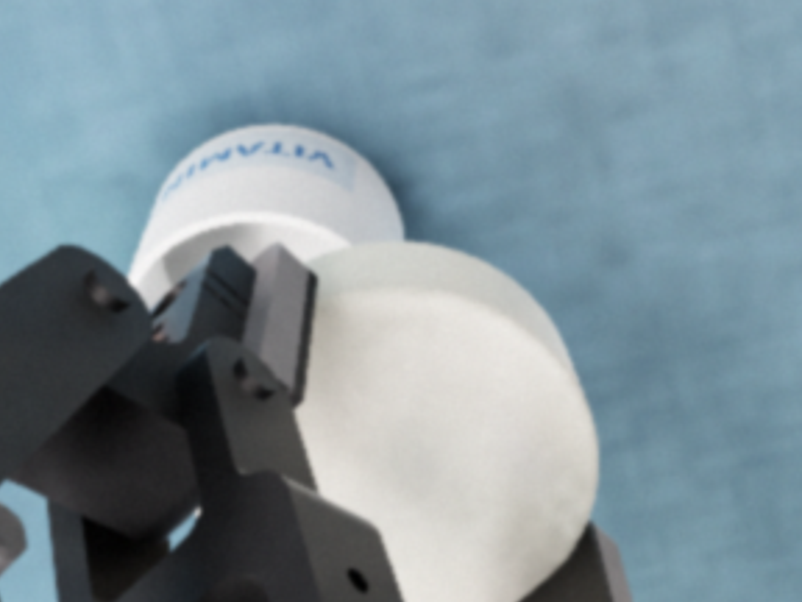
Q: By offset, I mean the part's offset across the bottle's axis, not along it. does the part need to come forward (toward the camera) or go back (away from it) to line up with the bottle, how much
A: back, 8.2 mm
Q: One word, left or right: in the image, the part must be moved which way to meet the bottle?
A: left
